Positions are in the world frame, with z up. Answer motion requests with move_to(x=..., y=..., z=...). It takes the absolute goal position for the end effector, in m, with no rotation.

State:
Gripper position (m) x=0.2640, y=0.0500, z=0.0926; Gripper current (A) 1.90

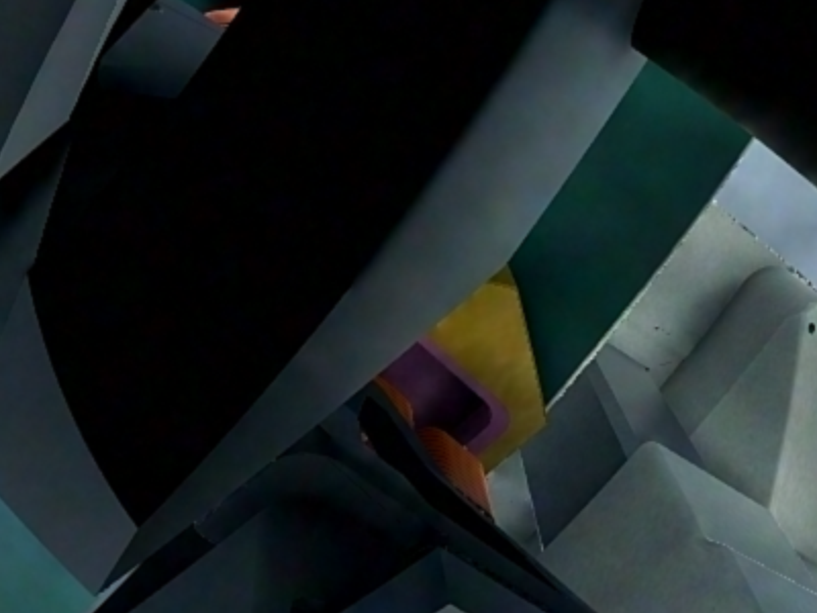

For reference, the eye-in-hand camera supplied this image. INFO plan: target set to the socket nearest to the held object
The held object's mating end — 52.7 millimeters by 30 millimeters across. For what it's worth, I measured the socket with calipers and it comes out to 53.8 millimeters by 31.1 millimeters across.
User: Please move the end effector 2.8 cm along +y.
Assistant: move_to(x=0.2640, y=0.0780, z=0.0926)
